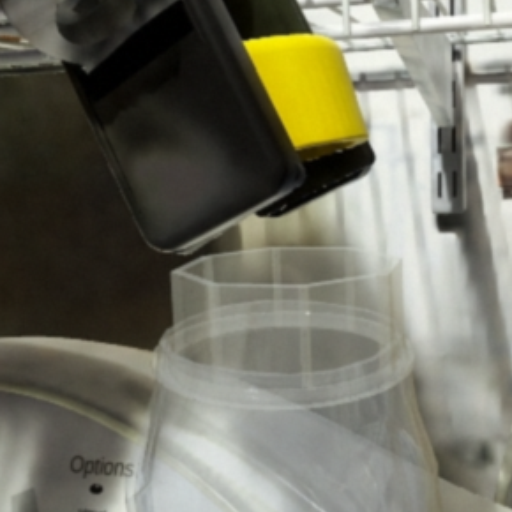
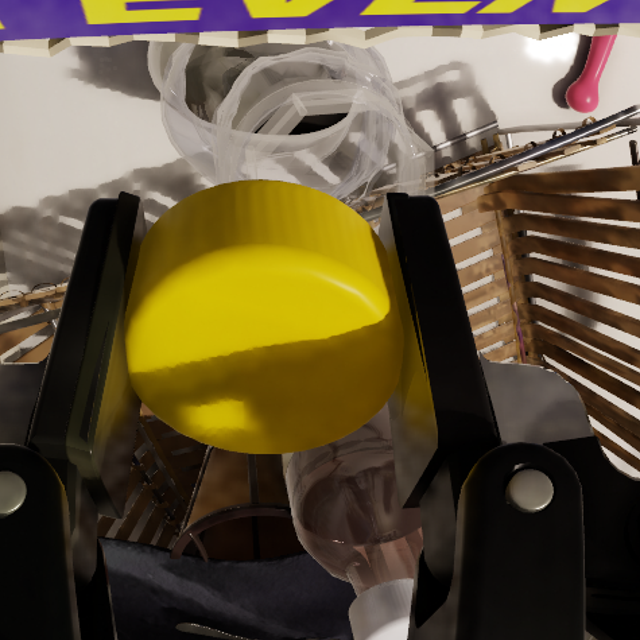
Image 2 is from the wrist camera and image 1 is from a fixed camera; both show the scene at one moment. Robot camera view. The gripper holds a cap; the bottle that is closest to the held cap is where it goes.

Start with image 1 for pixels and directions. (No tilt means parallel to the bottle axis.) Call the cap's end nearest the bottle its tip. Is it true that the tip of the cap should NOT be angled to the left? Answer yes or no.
no
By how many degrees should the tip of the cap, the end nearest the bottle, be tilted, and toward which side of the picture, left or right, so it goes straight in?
11.9° to the left
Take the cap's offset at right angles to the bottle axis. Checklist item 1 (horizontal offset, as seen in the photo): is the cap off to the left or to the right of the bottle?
Left
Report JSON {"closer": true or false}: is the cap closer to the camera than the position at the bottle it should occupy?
{"closer": false}
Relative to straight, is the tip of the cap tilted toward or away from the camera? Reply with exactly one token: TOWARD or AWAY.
TOWARD
